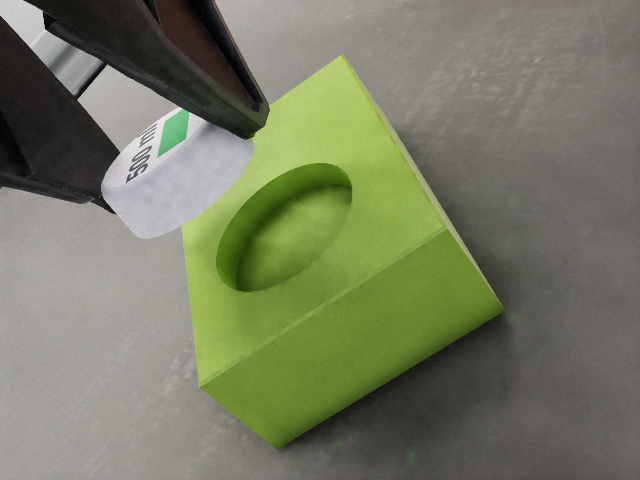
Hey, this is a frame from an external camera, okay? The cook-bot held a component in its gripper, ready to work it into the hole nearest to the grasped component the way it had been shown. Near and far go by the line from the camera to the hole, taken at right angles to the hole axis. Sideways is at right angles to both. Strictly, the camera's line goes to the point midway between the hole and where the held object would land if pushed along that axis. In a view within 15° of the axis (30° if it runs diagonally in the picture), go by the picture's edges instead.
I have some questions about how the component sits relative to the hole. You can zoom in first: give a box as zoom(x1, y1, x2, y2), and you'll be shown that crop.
zoom(110, 80, 470, 440)
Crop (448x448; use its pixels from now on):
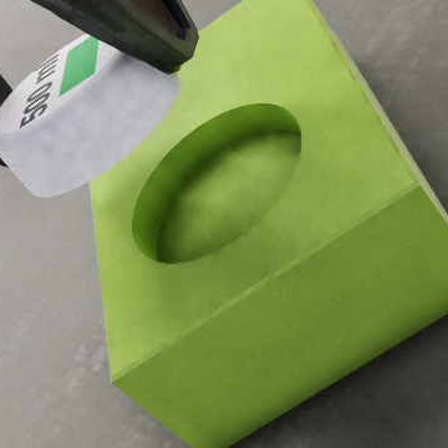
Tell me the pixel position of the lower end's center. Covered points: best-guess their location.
[103, 130]
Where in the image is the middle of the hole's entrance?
[213, 179]
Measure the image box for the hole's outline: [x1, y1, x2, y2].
[132, 103, 301, 263]
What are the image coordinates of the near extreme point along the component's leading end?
[125, 156]
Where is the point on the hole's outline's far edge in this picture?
[177, 143]
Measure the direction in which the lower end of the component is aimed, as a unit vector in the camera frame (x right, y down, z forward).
[0.54, 0.70, 0.47]
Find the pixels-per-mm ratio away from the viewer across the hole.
3.1
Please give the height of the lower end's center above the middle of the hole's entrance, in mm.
15.5
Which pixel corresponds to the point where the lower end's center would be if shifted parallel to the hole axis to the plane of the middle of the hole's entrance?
[156, 185]
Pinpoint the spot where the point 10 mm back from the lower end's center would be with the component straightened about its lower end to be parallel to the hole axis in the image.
[65, 92]
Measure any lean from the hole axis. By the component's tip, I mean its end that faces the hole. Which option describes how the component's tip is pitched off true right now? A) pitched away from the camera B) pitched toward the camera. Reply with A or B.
B
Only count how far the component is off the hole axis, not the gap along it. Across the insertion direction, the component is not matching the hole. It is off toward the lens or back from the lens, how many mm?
Back from the lens, 11.6 mm.
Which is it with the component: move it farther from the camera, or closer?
Move it closer to the camera, 11.6 mm.
